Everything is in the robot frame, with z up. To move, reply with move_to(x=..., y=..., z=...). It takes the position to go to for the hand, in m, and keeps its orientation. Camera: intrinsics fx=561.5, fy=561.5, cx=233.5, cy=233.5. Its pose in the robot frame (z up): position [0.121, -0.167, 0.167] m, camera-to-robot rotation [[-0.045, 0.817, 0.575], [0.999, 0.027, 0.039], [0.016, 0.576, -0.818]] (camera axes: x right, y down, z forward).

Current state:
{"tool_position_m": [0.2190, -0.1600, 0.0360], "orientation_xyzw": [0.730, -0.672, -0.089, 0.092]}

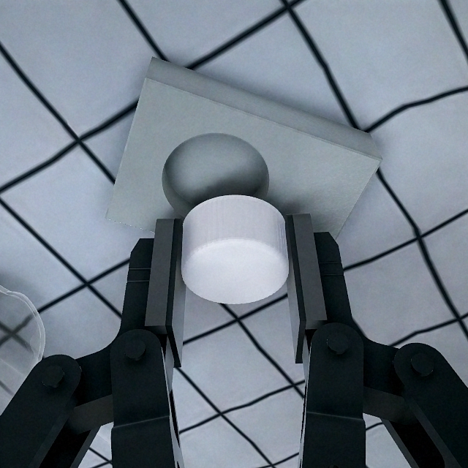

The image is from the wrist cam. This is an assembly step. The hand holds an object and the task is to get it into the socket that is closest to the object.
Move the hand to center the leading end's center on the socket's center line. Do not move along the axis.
move_to(x=0.2065, y=-0.1660, z=0.0360)
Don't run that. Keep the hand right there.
move_to(x=0.2190, y=-0.1600, z=0.0360)
